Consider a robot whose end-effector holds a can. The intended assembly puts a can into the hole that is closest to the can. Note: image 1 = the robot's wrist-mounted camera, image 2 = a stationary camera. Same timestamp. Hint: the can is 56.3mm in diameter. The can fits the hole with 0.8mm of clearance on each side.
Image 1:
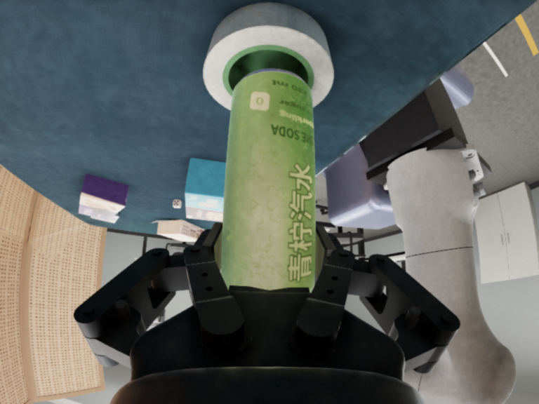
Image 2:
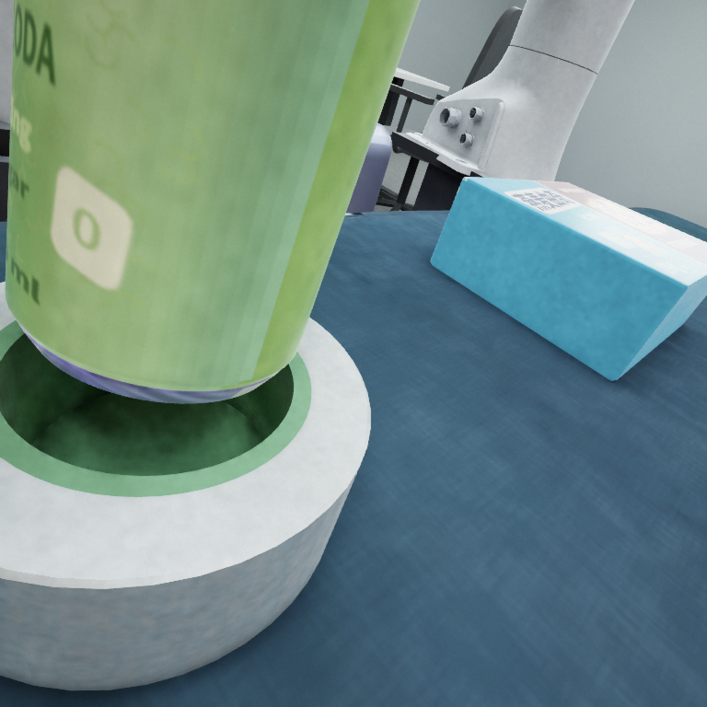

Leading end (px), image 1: (272, 89)
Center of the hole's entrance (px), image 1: (268, 80)
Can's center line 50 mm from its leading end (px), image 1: (270, 152)
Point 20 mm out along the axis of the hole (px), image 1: (267, 100)
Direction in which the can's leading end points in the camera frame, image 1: [0.02, -0.99, 0.16]
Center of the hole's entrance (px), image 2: (162, 368)
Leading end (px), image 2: (165, 335)
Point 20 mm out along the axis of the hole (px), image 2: (166, 288)
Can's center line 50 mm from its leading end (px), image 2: (215, 89)
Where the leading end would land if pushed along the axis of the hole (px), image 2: (164, 354)
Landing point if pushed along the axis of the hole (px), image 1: (272, 84)

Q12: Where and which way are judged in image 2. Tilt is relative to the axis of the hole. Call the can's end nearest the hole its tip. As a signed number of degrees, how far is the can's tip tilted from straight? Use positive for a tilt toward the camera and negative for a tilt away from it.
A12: +6°

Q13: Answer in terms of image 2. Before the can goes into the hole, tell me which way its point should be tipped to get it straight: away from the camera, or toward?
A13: Away

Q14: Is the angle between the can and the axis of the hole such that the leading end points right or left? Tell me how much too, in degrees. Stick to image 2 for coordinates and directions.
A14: Left, 7°

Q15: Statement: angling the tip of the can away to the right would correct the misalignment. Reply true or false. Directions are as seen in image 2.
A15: true

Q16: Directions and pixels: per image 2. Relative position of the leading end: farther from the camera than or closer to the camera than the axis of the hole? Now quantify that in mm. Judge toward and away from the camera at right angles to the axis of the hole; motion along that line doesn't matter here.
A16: Farther, 4.8 mm

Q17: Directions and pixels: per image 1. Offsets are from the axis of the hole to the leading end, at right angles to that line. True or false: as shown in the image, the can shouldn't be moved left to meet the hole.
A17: False

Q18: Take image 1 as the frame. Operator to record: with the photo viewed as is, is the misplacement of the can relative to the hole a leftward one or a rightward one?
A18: Rightward

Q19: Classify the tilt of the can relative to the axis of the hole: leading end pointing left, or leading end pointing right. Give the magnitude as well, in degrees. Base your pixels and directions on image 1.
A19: 0°
